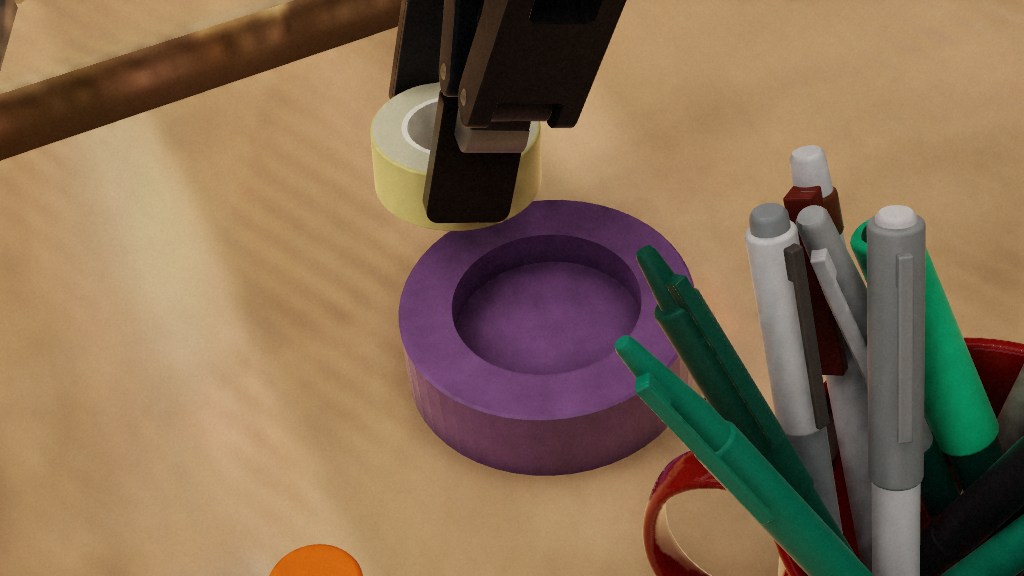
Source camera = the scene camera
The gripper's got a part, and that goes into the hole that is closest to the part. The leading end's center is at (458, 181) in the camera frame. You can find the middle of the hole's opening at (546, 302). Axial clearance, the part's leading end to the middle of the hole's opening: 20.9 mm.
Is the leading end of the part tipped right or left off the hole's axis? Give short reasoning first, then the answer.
Leading end at (458, 181)
10 mm back along its center line: (456, 150)
If it were straight, that would be at (454, 153)
The difference has a component of 2.4 px right
At about 3.76 px/mm, that's 2.4 / 3.76 = 0.6 mm
Its rear end leans asin(0.6 / 10) = 3° that way, so its leading end points left
Final answer: Left
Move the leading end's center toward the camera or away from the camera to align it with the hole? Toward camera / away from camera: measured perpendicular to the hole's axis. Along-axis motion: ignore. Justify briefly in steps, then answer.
Leading end at (458, 181), hole at (546, 302)
Gap along the axis ≈ 20.9 mm
Pushed straight in, it lands at (465, 235)
Its miss has a component of 75.6 px away from the camera
Scale that way ≈ 2.63 px/mm
Offset = 75.6 / 2.63 = 28.7 mm
Final answer: Toward
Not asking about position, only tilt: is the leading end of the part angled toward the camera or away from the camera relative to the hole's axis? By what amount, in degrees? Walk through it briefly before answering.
Leading end at (458, 181)
10 mm back along its center line: (456, 150)
If it were straight, that would be at (454, 153)
The difference has a component of 3.0 px away from the camera
At about 2.53 px/mm, that's 3.0 / 2.53 = 1.2 mm
Its rear end leans asin(1.2 / 10) = 7° that way, so its leading end points toward the camera
Final answer: Toward, 7°
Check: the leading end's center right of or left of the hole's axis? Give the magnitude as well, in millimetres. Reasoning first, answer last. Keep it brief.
Leading end at (458, 181), hole at (546, 302)
Gap along the axis ≈ 20.9 mm
Pushed straight in, it lands at (465, 235)
Its miss has a component of 72.3 px left
Scale that way ≈ 3.66 px/mm
Offset = 72.3 / 3.66 = 19.8 mm
Final answer: Left, 19.8 mm
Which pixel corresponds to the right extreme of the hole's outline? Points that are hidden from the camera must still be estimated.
(640, 291)
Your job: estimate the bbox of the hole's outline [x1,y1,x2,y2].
[451, 234, 641, 374]
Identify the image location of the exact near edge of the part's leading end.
(463, 231)
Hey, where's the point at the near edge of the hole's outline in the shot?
(556, 374)
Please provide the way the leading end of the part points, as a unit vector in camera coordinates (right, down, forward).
[0.02, 0.77, 0.64]
